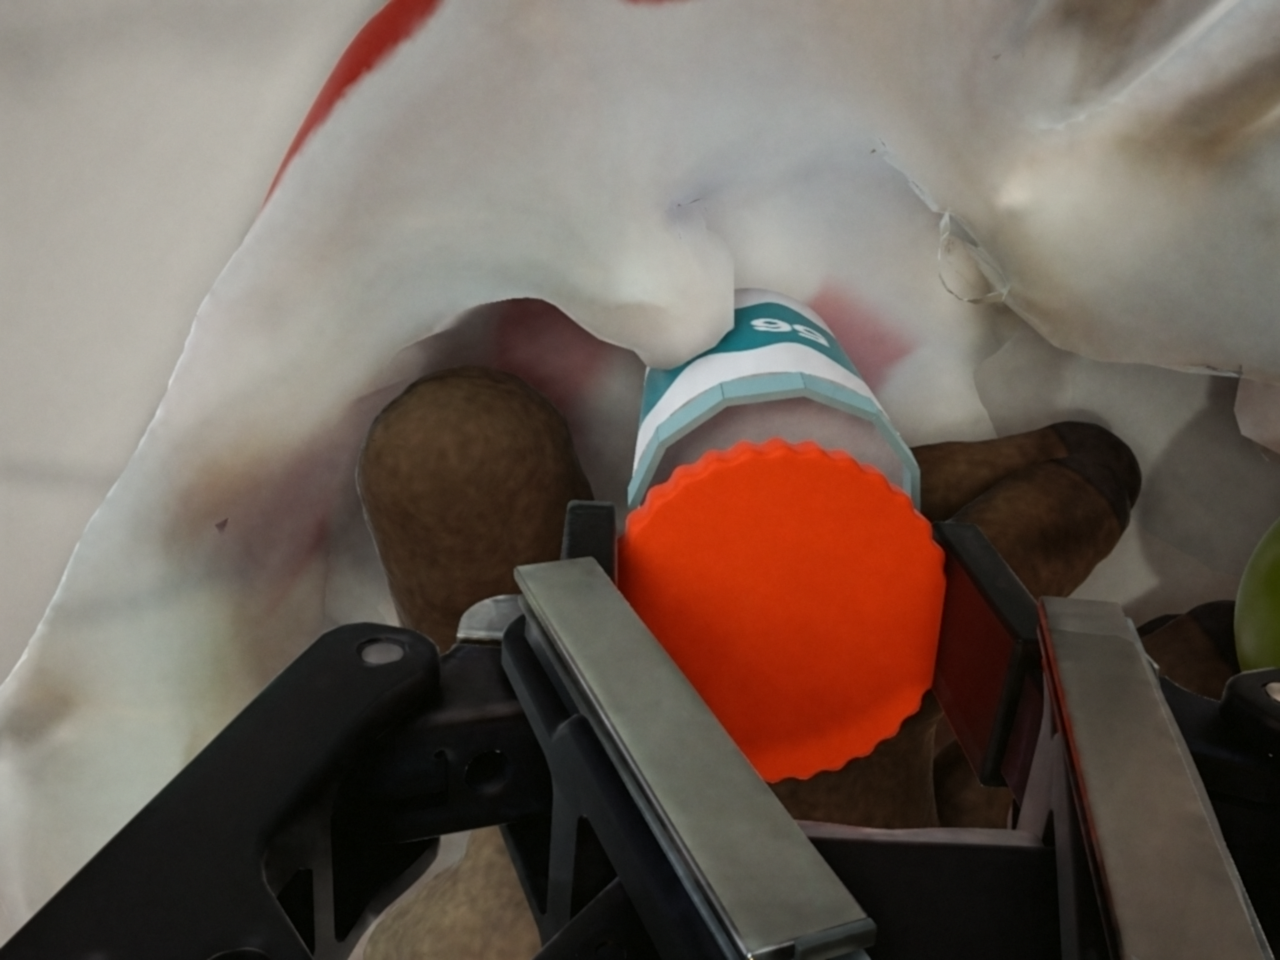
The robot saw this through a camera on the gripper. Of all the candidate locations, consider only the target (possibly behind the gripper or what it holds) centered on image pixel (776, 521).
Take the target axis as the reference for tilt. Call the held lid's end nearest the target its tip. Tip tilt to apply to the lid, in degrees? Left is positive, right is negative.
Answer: -5°

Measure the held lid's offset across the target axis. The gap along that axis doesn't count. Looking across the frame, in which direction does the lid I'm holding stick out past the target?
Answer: To the left.

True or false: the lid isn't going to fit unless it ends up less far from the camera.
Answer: True

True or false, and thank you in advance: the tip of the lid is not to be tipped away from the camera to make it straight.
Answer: True

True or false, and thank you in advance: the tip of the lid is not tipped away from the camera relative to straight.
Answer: False

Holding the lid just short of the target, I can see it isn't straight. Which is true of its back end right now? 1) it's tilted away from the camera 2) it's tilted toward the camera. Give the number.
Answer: 2
